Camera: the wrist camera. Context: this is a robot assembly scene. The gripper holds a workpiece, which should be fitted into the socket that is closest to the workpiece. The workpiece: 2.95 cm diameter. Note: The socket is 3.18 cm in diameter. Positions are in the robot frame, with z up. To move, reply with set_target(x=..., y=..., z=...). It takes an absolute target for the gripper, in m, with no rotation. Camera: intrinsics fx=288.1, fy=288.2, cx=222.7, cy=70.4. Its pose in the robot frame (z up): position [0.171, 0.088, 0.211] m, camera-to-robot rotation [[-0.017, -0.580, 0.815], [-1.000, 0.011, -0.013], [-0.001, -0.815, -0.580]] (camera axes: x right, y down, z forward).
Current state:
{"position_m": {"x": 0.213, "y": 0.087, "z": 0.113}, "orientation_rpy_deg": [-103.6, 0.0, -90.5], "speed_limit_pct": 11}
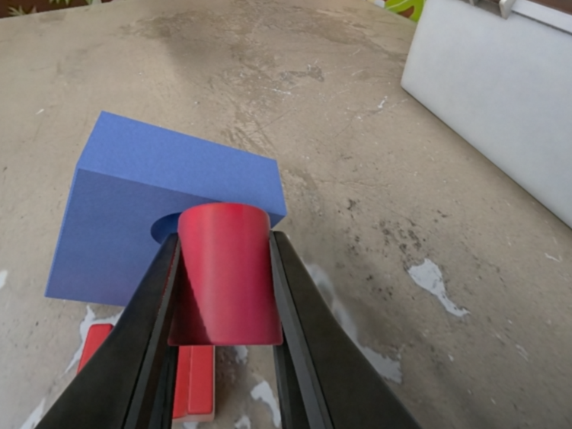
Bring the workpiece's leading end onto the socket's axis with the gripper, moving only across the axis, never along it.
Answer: set_target(x=0.213, y=0.099, z=0.091)
